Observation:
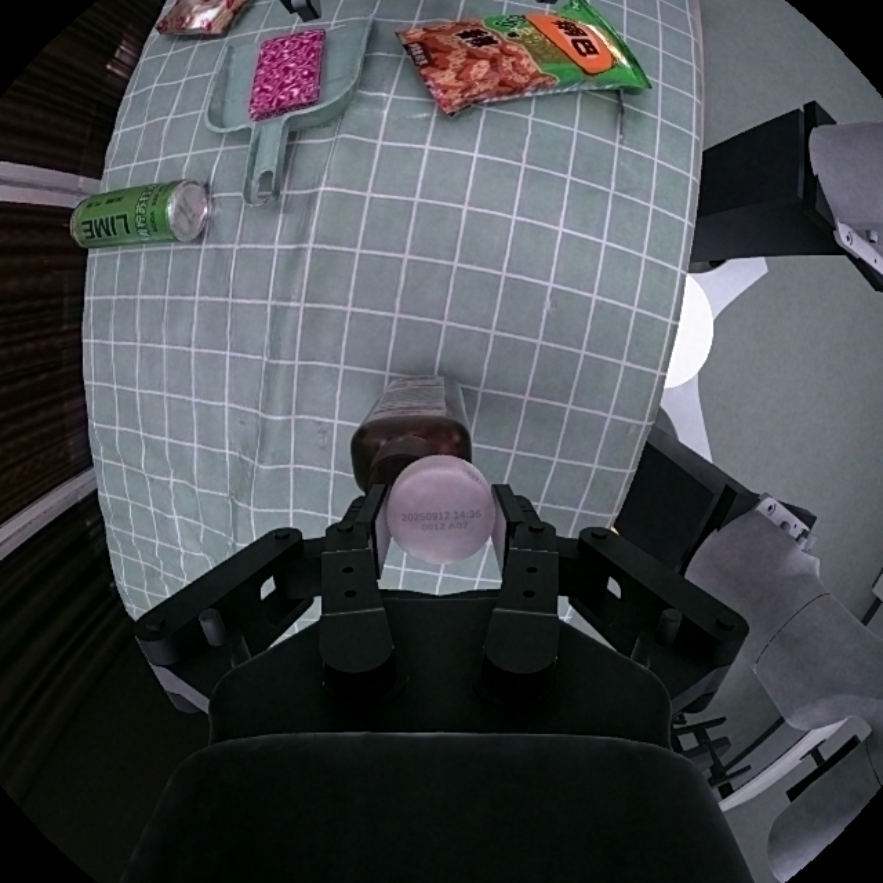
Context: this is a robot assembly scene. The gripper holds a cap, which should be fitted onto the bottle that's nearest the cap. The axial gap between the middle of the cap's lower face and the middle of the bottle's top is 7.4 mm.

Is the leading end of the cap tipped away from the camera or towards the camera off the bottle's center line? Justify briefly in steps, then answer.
If it were straight, the cap would be seen about 29° from end-on
It's seen about 23° from end-on
Its back end leans 29 - 23 = 6° towards the camera, so its leading end points away from the camera
=> away
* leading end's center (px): (441, 503)
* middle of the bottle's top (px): (404, 491)
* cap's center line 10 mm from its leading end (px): (441, 513)
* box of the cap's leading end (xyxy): [390, 454, 491, 548]
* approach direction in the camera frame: [0.01, -0.34, 0.94]
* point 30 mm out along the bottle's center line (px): (396, 529)
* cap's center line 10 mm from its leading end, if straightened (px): (440, 516)
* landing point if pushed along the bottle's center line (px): (441, 495)
